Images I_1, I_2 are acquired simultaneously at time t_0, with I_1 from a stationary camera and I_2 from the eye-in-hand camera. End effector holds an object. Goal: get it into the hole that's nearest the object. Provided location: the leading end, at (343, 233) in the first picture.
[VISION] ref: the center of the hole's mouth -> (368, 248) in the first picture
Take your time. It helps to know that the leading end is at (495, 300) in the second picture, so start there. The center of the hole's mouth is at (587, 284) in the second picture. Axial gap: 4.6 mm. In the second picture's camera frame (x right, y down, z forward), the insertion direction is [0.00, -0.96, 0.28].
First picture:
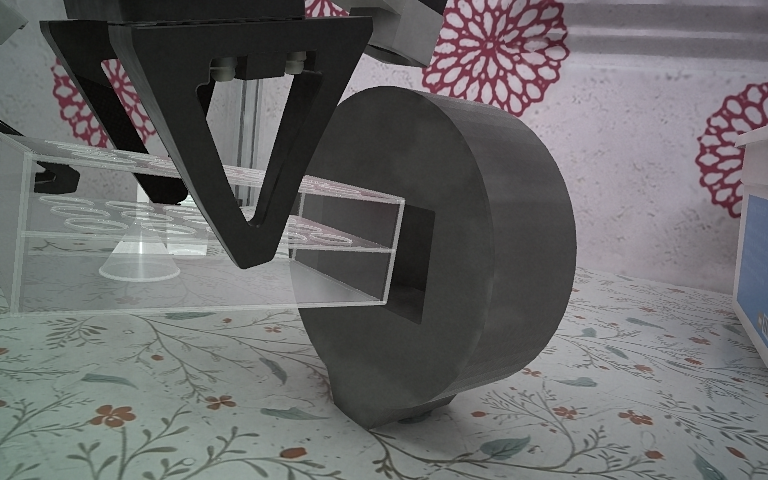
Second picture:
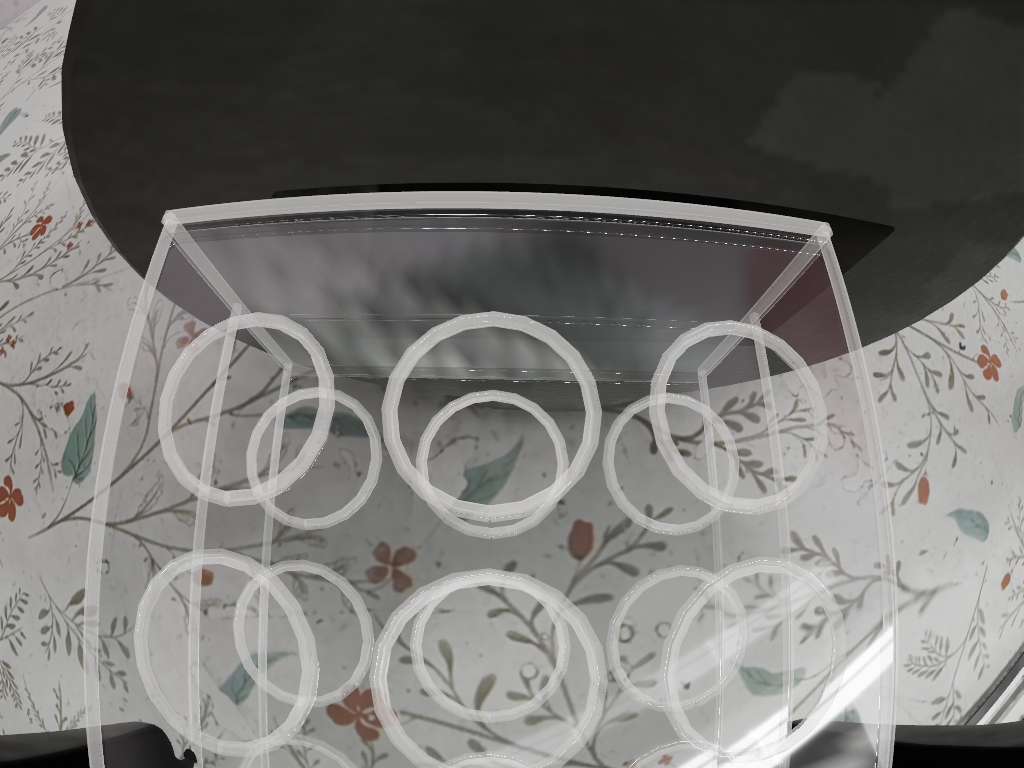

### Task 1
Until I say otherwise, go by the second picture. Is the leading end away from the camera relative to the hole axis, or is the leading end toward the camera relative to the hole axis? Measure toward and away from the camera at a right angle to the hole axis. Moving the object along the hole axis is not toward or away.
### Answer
Toward
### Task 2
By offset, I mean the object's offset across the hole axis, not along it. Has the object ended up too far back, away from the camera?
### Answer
No
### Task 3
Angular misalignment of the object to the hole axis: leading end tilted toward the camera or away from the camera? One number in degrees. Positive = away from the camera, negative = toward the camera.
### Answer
+5
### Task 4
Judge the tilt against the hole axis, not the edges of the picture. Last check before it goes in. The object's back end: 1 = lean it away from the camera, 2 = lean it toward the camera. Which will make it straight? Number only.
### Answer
1
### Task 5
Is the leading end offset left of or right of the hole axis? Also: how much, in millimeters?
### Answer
Left, 12.9 mm
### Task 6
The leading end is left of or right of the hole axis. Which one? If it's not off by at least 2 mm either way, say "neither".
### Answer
Left
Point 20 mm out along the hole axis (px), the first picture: (331, 249)
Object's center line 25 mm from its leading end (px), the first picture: (296, 230)
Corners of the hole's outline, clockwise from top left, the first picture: (324, 184), (435, 211), (420, 325), (316, 275)
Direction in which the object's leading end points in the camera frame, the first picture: [0.76, 0.05, 0.65]
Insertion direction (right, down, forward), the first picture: [0.77, -0.03, 0.64]
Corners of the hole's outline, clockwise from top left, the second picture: (269, 191), (898, 227), (754, 346), (360, 338)
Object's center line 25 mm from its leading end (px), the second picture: (491, 487)
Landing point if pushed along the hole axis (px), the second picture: (495, 269)
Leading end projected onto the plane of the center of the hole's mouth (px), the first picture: (351, 233)
